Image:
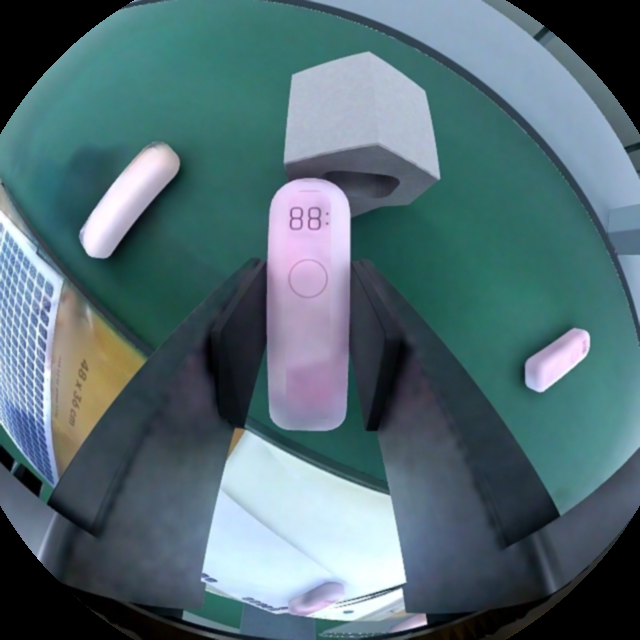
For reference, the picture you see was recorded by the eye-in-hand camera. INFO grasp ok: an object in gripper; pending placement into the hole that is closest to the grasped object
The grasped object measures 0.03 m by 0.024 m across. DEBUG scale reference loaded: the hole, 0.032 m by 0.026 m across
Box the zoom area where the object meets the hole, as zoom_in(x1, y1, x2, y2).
zoom_in(80, 150, 460, 530)
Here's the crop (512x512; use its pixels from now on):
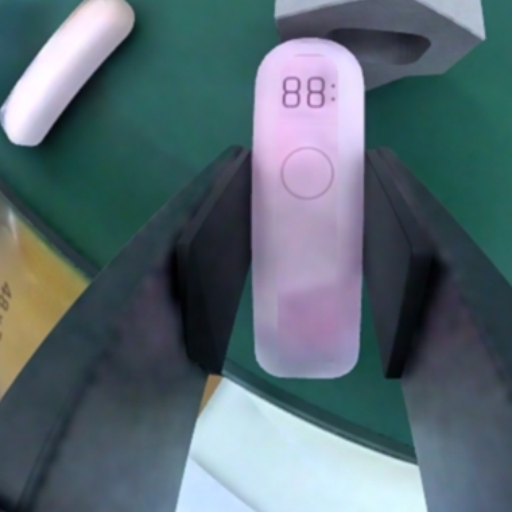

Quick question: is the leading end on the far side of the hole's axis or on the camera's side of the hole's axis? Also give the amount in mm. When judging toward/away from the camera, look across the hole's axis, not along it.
4 mm to the camera's side

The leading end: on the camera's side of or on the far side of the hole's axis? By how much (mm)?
4 mm to the camera's side

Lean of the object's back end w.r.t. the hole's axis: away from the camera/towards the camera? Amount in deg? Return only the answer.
2.0° towards

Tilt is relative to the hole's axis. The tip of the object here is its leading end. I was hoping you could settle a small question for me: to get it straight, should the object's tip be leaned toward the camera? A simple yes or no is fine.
Yes
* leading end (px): [311, 48]
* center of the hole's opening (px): [374, 48]
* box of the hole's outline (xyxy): [322, 27, 430, 64]
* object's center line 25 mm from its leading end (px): [309, 126]
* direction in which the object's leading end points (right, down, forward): [0.01, -1.00, -0.07]
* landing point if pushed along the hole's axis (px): [311, 42]
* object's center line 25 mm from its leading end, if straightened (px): [308, 127]
